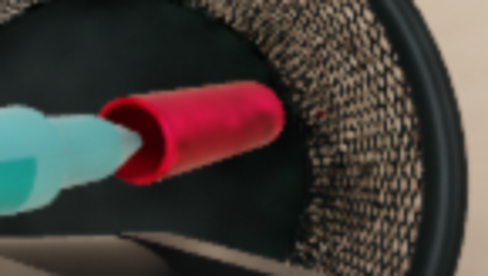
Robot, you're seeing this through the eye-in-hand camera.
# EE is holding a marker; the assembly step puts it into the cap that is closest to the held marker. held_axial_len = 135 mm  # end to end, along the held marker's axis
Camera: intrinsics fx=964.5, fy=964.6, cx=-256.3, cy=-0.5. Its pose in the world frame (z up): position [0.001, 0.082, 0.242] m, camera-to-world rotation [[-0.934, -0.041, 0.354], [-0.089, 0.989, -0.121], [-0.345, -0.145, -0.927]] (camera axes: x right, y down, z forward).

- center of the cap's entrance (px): (130, 140)
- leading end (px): (134, 140)
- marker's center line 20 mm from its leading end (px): (74, 149)
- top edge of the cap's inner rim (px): (119, 104)
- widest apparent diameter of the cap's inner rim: 77 px
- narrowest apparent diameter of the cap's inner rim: 63 px
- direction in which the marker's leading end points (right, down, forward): [0.76, 0.02, 0.65]
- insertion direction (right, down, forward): [0.82, -0.05, 0.57]
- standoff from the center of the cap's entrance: 6 mm
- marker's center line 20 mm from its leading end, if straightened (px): (64, 156)
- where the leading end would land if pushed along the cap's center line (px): (153, 136)
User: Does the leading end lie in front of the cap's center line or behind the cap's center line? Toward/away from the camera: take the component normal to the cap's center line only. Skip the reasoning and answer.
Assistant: in front
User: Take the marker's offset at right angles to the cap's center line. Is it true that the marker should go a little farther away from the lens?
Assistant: Yes
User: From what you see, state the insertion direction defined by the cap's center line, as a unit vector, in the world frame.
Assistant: [-0.56, -0.19, -0.80]
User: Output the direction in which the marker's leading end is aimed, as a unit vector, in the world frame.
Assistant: [-0.48, -0.13, -0.87]
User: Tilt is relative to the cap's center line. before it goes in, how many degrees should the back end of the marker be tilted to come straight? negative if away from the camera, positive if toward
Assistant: -6.6°
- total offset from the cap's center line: 5 mm
